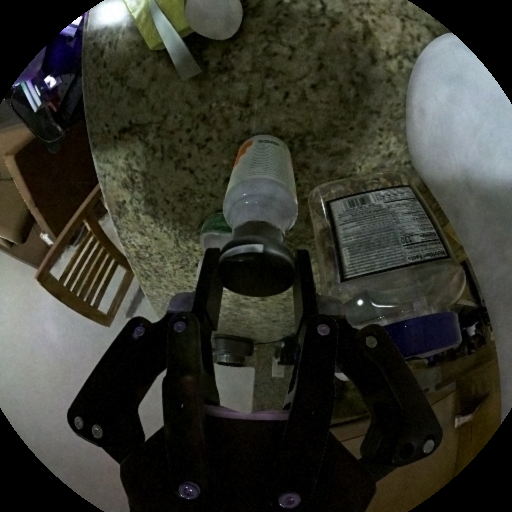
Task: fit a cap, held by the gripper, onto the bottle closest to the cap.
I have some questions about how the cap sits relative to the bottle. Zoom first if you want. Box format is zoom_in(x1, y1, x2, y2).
zoom_in(190, 180, 320, 310)
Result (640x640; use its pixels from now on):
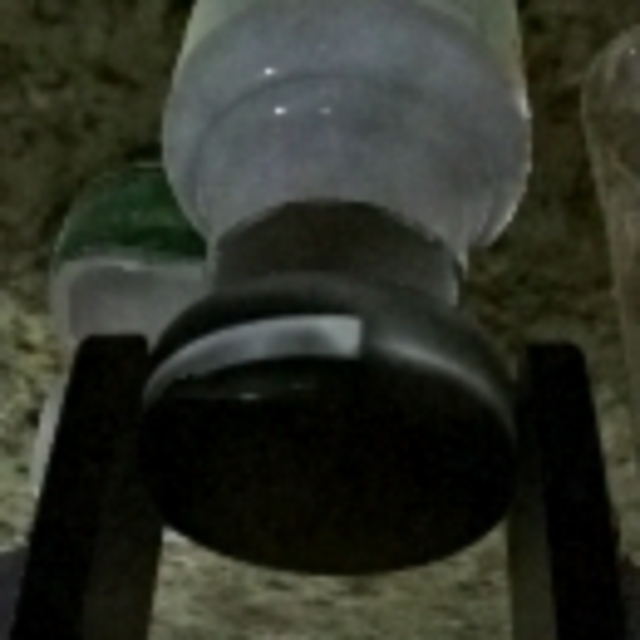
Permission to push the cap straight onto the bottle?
Yes. It's lined up and straight, so push it straight on.
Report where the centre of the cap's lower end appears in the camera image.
(329, 388)
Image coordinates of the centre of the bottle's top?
(334, 293)
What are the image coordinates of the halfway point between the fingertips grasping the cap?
(326, 399)
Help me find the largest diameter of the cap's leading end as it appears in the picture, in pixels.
361 px
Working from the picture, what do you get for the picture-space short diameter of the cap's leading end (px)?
209 px
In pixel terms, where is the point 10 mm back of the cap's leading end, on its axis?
(325, 466)
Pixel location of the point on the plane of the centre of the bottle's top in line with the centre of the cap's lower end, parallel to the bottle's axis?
(337, 291)
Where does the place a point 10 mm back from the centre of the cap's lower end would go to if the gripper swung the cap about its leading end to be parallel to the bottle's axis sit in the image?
(323, 466)
